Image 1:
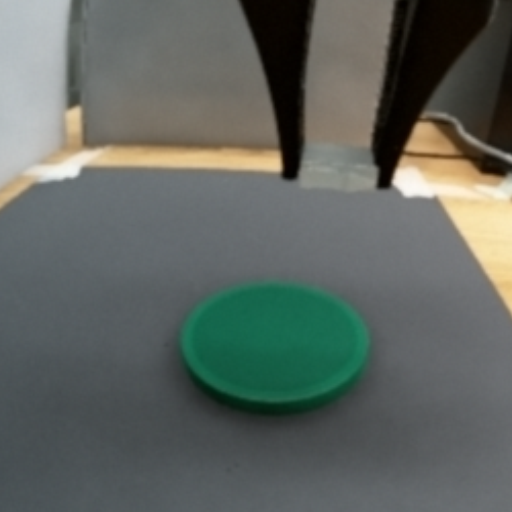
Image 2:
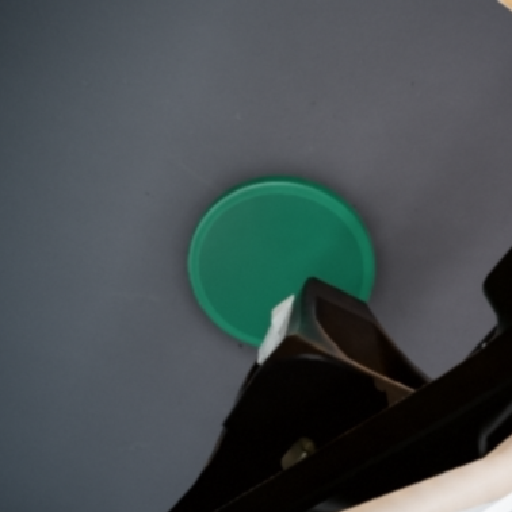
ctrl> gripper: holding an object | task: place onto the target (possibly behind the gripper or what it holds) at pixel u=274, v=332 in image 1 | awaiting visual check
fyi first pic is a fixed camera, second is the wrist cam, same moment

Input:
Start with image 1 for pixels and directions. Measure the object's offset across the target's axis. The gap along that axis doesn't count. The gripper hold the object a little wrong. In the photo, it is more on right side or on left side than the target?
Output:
Right side
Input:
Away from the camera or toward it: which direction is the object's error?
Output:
Toward the camera.
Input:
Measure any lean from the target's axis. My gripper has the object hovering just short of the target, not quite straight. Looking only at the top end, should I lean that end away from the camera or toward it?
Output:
Away from the camera.
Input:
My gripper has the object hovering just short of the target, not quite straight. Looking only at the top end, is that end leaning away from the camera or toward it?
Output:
Toward the camera.
